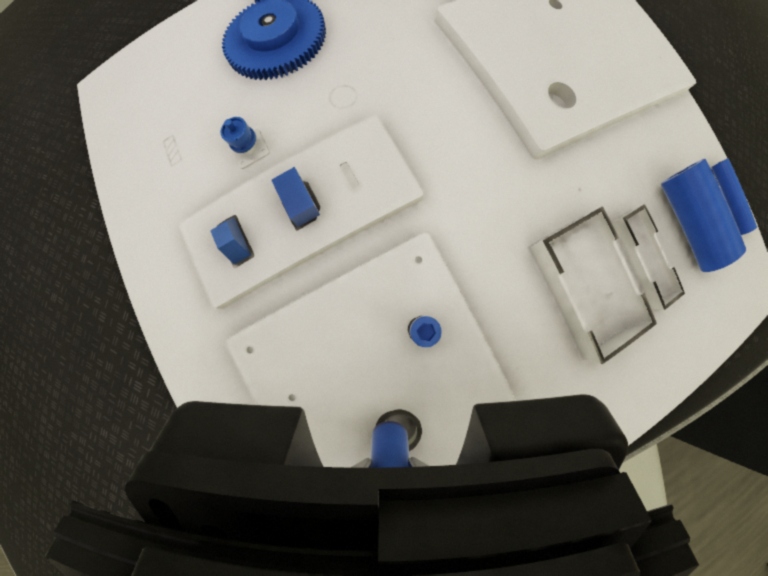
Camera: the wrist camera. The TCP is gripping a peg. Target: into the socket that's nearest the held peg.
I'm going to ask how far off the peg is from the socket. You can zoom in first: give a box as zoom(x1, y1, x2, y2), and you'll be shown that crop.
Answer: zoom(340, 410, 440, 510)
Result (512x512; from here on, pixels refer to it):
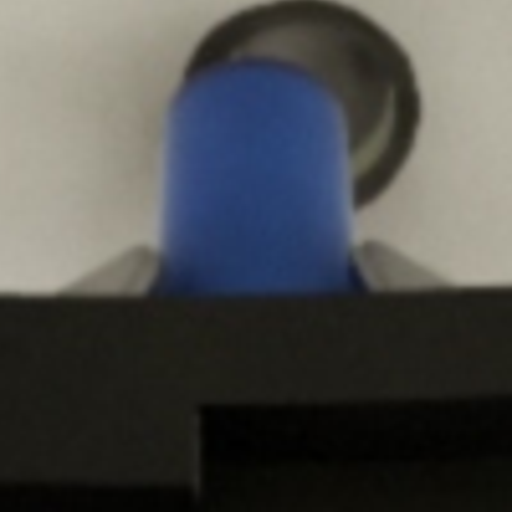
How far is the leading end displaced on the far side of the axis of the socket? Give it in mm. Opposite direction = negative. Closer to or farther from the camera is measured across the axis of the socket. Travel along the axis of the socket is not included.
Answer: -1
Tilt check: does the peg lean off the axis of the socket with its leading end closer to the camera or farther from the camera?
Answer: Closer
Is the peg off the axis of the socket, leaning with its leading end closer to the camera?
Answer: Yes
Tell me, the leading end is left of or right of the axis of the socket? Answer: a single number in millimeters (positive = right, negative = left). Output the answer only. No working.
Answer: -4
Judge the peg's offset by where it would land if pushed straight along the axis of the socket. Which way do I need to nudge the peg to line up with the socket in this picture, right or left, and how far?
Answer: Right, 4 mm
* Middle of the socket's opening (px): (301, 112)
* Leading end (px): (253, 126)
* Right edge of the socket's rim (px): (395, 107)
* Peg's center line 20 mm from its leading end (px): (255, 271)
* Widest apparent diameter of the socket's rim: 189 px
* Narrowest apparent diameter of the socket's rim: 175 px
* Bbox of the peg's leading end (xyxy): [162, 53, 345, 196]
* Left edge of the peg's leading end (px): (162, 129)
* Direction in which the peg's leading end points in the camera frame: [0.01, -0.26, 0.97]
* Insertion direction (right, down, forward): [0.01, 0.06, 1.00]
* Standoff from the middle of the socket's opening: 6 mm
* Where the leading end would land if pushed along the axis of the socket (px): (253, 107)
